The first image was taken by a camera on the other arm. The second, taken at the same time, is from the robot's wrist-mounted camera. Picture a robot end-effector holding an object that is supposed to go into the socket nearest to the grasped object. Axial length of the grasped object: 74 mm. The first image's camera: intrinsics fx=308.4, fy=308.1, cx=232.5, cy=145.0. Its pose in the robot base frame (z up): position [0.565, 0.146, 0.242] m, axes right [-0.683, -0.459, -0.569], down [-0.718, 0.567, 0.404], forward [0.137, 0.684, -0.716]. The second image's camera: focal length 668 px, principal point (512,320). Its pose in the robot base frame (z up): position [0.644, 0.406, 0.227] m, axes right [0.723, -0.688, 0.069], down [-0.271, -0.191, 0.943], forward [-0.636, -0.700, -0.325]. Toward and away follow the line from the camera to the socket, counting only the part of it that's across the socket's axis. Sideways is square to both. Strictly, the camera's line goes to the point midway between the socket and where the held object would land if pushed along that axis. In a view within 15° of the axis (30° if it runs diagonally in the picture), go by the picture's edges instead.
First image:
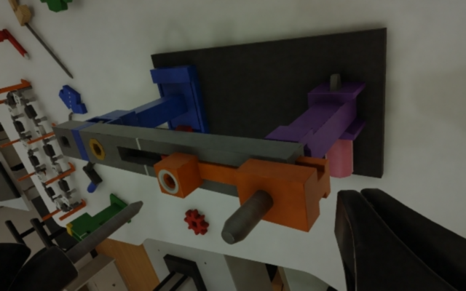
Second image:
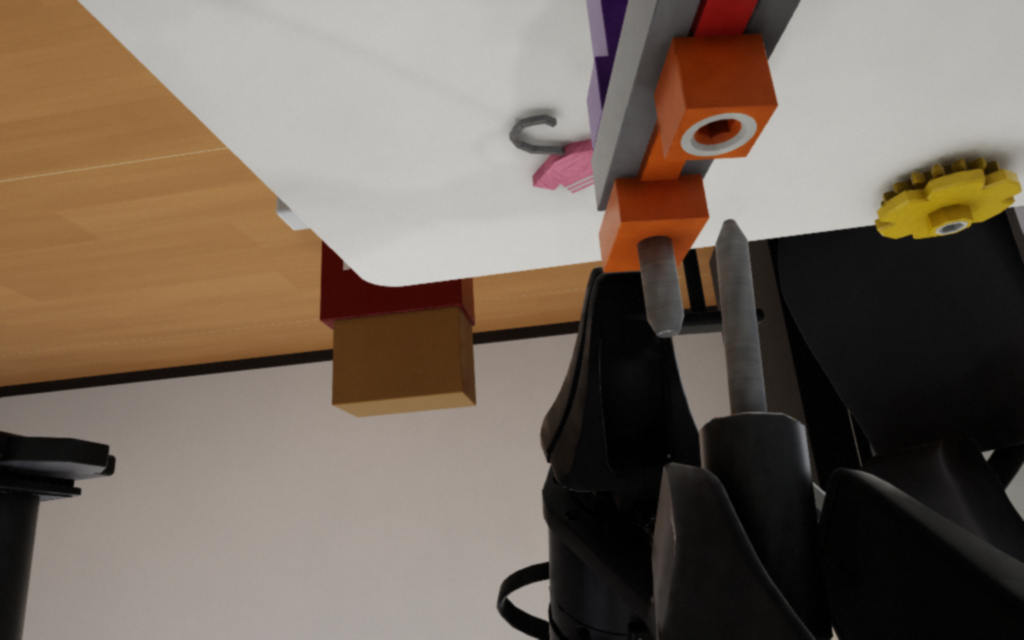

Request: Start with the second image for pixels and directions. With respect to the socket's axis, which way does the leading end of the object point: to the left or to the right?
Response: right
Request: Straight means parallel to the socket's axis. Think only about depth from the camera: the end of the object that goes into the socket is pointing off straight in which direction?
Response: Away from the camera
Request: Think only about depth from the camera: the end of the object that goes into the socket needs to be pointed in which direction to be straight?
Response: Toward the camera
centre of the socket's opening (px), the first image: (168,181)
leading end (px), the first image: (142,202)
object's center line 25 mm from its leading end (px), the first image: (98,236)
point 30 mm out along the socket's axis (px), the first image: (122,212)
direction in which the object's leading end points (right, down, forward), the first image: [0.59, -0.49, 0.64]
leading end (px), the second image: (729,220)
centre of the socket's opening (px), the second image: (718,135)
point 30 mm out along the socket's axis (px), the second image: (745,271)
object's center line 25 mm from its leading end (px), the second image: (741,341)
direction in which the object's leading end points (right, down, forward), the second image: [0.03, -0.93, 0.38]
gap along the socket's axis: 19.0 mm
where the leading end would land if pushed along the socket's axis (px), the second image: (712,137)
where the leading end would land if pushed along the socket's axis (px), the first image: (169,183)
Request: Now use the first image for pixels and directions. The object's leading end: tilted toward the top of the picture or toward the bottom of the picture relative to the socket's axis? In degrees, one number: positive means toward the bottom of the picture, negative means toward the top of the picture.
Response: -3
